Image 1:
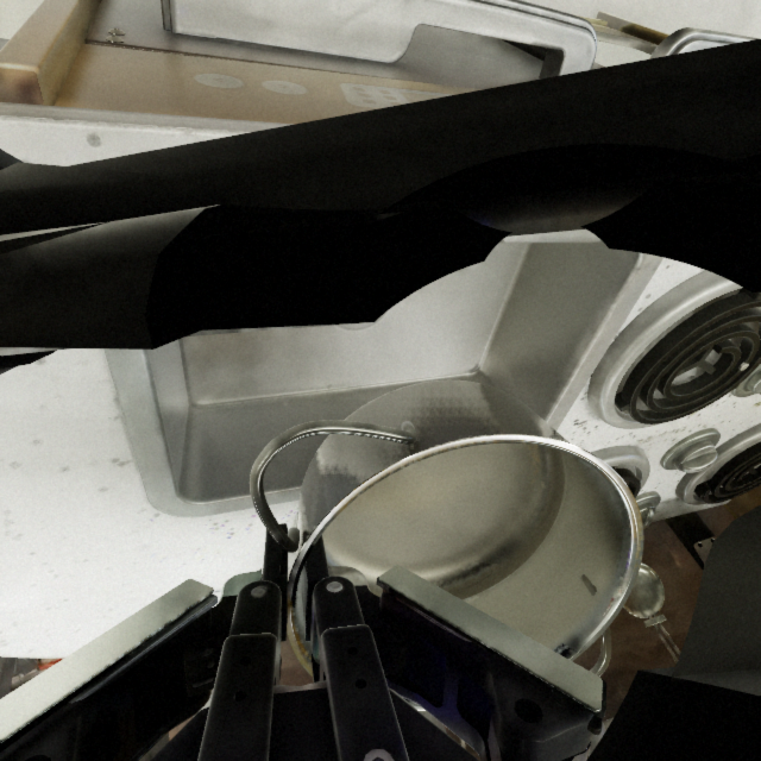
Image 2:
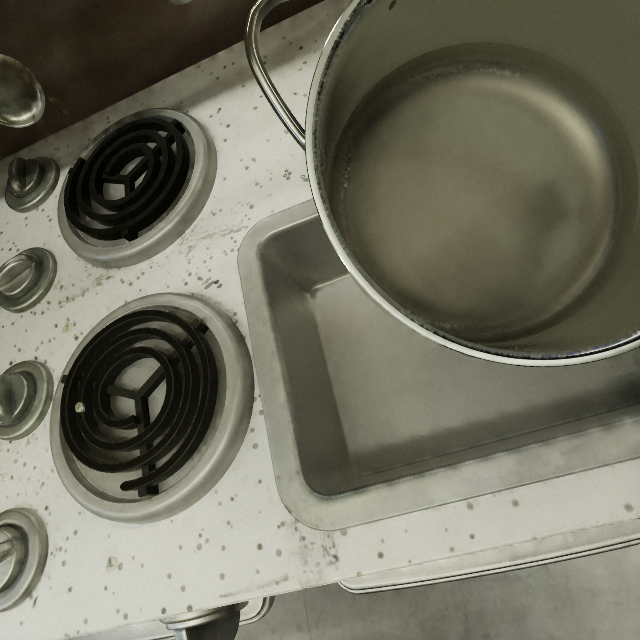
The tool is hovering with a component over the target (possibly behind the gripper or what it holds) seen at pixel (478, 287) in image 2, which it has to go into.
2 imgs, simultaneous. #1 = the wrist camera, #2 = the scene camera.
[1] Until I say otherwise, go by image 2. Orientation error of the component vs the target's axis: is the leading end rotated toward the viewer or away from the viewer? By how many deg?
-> Away, 15.1°
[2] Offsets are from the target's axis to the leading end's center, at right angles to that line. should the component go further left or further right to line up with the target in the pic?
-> further right
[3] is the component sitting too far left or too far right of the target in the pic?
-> too far left
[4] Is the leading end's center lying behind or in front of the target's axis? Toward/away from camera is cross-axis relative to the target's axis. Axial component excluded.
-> Behind
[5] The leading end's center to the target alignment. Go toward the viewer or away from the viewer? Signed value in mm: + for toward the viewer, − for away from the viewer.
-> 15.6
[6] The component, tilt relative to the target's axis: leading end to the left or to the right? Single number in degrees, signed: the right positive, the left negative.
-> -17.2
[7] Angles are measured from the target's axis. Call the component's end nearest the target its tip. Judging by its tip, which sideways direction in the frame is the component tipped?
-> Left
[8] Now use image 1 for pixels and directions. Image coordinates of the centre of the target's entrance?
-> (398, 383)
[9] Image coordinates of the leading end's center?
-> (427, 488)
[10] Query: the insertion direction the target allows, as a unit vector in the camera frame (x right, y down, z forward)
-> [-0.30, -0.69, 0.66]
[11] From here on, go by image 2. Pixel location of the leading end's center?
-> (468, 203)
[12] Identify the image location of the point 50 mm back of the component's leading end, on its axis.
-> (521, 149)
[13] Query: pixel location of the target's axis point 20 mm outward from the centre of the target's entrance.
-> (479, 271)
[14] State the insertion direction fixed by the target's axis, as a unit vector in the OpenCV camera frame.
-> [0.30, 0.33, 0.90]
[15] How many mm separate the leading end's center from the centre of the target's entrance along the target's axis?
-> 52.6 mm
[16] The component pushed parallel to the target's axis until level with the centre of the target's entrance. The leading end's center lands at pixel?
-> (466, 260)
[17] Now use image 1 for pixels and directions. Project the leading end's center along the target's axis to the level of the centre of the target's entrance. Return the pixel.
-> (391, 405)
